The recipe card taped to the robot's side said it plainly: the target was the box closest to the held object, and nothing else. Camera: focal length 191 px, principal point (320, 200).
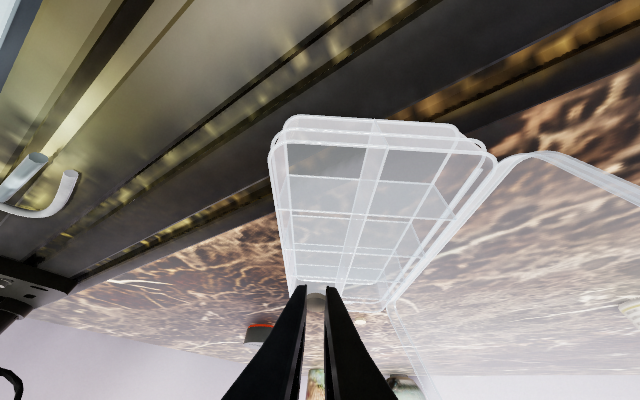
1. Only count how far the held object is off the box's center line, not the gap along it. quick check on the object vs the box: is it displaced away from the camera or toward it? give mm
away from the camera, 17 mm
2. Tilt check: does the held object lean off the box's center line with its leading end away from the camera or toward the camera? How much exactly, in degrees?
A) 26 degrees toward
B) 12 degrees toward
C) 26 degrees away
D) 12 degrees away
D
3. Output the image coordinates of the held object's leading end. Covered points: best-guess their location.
(316, 297)
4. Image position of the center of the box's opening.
(317, 265)
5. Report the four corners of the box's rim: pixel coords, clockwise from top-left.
(283, 249), (353, 253), (345, 278), (287, 275)
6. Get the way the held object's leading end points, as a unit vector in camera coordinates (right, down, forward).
[0.05, -0.51, 0.86]
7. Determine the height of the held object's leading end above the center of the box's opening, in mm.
9
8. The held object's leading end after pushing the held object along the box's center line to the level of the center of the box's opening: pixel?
(317, 281)
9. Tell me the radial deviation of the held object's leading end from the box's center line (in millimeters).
17
